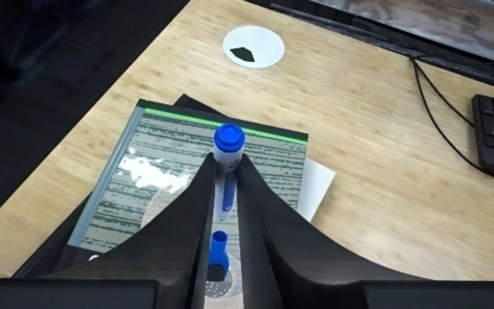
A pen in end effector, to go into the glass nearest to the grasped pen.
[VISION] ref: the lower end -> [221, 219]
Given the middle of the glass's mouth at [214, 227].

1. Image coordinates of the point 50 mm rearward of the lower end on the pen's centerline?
[224, 185]
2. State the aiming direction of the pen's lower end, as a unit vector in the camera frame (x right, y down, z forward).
[-0.09, 0.44, 0.89]
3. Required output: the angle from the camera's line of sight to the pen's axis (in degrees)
17°
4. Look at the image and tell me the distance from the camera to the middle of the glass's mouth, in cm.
21.0 cm
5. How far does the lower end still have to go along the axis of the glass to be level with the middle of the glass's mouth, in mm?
1.2 mm
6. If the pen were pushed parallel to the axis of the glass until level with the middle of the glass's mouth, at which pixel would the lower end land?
[221, 220]
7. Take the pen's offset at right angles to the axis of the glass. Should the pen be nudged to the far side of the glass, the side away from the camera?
No
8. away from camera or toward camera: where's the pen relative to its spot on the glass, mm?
away from camera, 4.4 mm
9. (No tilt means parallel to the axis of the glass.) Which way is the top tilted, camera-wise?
Toward the camera.
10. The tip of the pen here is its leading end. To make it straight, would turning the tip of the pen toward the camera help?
Yes
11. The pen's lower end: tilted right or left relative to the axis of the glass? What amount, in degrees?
left, 1°
